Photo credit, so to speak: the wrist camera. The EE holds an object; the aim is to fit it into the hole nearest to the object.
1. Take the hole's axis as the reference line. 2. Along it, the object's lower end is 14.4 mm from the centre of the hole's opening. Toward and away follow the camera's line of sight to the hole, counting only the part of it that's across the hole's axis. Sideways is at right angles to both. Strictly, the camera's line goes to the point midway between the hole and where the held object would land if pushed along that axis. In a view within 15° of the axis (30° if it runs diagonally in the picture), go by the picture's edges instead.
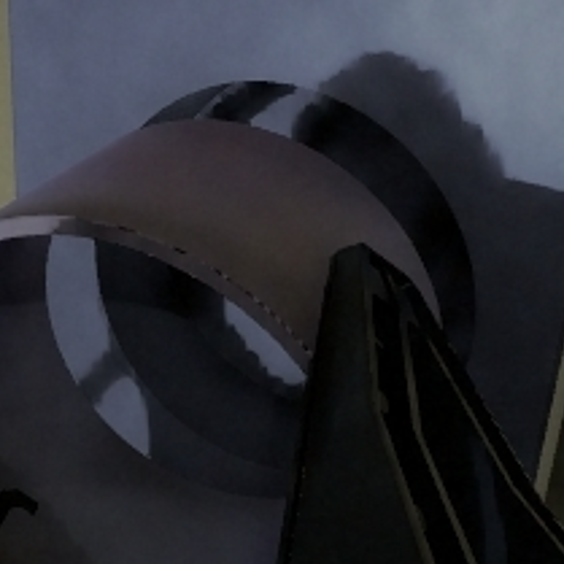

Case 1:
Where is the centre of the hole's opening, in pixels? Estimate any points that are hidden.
(263, 288)

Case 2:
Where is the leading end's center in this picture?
(220, 329)

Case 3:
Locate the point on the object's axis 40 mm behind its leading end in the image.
(126, 449)

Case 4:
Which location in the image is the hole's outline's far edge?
(144, 383)

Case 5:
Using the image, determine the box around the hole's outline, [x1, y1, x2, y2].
[94, 81, 475, 473]

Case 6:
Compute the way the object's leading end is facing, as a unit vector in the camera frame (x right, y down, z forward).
[0.41, -0.39, 0.83]

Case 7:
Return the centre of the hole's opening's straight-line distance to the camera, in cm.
17.8 cm

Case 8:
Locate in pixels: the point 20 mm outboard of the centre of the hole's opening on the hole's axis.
(217, 325)

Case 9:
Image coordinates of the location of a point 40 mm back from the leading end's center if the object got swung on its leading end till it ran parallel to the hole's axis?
(100, 426)

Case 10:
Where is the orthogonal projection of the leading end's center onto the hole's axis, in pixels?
(231, 314)

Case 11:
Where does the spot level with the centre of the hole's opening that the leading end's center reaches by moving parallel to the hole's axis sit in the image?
(253, 303)

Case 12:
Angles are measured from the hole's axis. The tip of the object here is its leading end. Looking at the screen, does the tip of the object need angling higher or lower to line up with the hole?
Lower

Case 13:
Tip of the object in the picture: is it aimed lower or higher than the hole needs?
higher

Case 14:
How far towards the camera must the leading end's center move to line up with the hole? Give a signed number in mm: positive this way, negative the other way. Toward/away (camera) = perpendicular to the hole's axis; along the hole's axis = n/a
4.1
